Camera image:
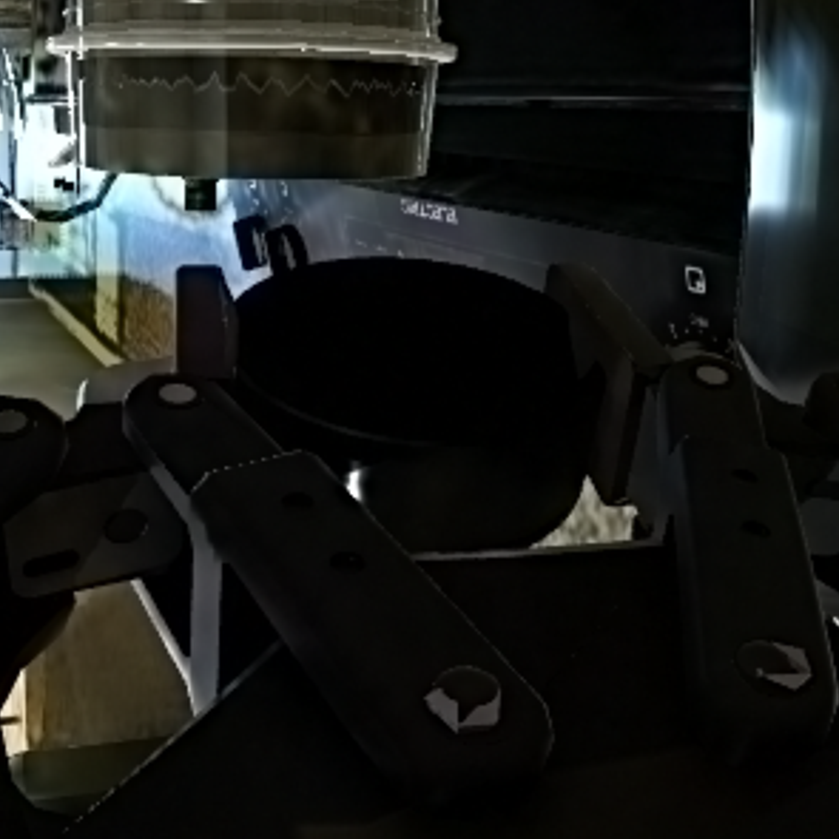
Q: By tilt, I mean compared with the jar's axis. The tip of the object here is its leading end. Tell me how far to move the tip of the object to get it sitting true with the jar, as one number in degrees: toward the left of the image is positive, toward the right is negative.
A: 2°
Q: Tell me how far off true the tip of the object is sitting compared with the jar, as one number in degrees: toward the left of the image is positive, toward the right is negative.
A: -2°
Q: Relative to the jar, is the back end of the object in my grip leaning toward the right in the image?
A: No
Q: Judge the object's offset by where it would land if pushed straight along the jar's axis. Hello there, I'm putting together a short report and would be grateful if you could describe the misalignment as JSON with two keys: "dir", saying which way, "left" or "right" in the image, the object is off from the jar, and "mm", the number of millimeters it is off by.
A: {"dir": "right", "mm": 24}
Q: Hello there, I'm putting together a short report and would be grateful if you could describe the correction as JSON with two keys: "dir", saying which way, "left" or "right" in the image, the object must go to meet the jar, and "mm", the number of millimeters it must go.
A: {"dir": "left", "mm": 24}
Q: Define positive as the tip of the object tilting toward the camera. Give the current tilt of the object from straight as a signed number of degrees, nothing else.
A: 16
